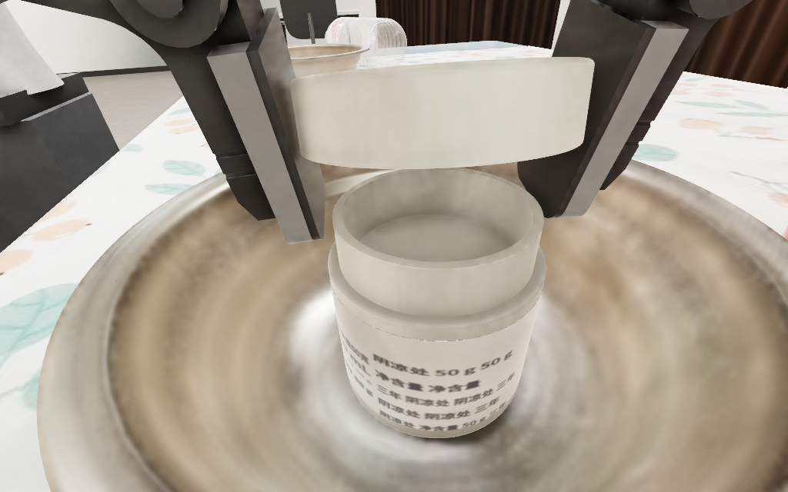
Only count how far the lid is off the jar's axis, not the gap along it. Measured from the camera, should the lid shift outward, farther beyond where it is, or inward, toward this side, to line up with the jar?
Inward
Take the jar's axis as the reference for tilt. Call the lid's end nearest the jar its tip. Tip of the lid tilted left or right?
Right
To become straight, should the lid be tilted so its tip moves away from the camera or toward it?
It should be tilted so its tip moves away from the camera.
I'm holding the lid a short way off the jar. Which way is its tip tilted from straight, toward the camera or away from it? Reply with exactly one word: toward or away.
toward
